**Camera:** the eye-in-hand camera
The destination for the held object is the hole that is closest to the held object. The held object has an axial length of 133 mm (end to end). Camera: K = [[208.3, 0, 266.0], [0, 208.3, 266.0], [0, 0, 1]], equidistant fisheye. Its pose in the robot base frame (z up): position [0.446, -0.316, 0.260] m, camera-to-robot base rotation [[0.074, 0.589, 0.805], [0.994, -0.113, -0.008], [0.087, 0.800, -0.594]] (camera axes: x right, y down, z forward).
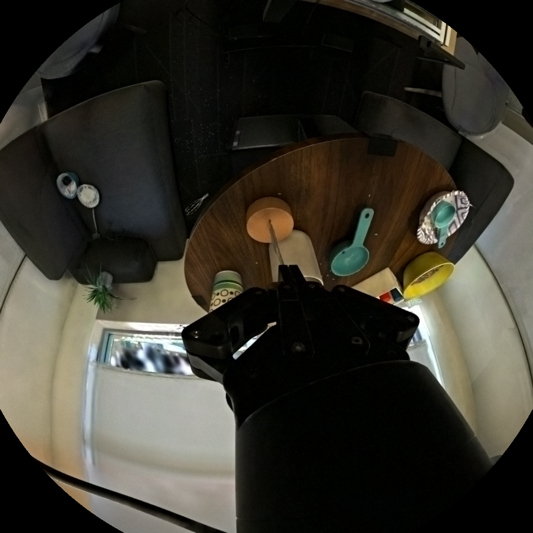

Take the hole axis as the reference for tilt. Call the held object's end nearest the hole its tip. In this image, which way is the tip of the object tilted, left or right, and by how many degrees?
Left, 4 degrees
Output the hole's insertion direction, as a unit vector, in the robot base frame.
[0.00, 0.00, -1.00]
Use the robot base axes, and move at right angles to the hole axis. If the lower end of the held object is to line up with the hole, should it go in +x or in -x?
+x
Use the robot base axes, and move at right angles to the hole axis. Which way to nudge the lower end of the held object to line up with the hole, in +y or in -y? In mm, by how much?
0.7 mm +y
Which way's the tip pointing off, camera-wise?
Away from the camera.
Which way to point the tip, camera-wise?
Toward the camera.
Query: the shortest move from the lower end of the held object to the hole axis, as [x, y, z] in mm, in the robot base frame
[22.6, 0.7, 0.0]
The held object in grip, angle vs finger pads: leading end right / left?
left
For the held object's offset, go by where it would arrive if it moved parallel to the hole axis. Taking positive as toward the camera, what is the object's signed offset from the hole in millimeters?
+22.6 mm
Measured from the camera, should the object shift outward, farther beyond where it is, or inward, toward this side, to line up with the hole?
Outward
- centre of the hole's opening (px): (270, 226)
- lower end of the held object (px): (271, 232)
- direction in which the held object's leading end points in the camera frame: [-0.09, -0.48, 0.87]
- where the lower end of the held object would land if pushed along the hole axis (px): (268, 215)
